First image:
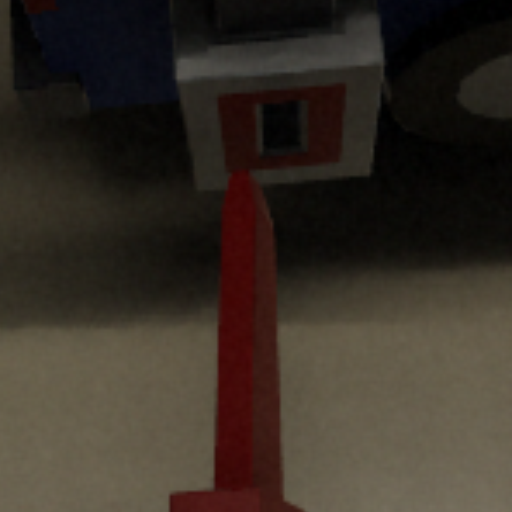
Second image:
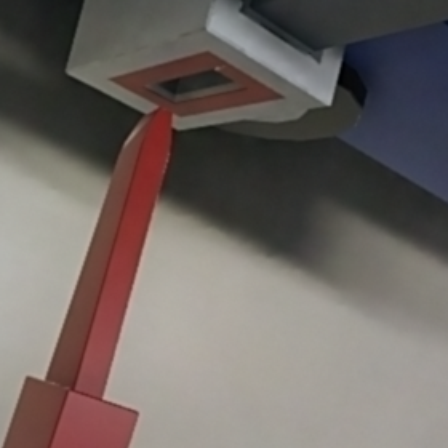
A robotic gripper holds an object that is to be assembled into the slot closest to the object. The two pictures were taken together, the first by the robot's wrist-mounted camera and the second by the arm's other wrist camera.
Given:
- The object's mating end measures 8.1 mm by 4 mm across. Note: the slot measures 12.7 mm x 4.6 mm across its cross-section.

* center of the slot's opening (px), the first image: [282, 129]
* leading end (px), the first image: [246, 179]
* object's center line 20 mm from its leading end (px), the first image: [251, 350]
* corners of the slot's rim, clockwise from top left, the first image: [259, 106], [304, 102], [303, 151], [261, 155]
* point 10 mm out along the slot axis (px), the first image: [290, 210]
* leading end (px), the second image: [157, 114]
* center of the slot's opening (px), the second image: [193, 87]
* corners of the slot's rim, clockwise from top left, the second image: [148, 86], [214, 71], [241, 88], [174, 100]
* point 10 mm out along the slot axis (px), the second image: [173, 158]
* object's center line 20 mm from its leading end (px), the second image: [109, 260]
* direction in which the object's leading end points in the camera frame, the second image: [0.31, -0.95, 0.08]
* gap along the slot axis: 5.8 mm
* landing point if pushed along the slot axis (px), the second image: [168, 72]
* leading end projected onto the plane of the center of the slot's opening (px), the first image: [242, 132]
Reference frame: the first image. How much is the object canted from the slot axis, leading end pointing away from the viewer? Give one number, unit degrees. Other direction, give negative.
-0.1
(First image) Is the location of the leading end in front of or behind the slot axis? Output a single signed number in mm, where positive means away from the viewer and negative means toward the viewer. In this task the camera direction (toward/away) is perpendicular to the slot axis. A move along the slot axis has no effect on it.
-0.3
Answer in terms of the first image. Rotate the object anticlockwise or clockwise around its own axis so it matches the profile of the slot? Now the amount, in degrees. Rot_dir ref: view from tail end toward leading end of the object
clockwise, 15.6°
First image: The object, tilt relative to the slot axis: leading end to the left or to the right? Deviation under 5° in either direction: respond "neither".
neither
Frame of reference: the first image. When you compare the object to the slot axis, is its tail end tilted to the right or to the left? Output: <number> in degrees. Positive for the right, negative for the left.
-3.4
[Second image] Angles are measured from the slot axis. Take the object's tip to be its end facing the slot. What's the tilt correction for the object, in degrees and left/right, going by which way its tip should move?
2.8° left
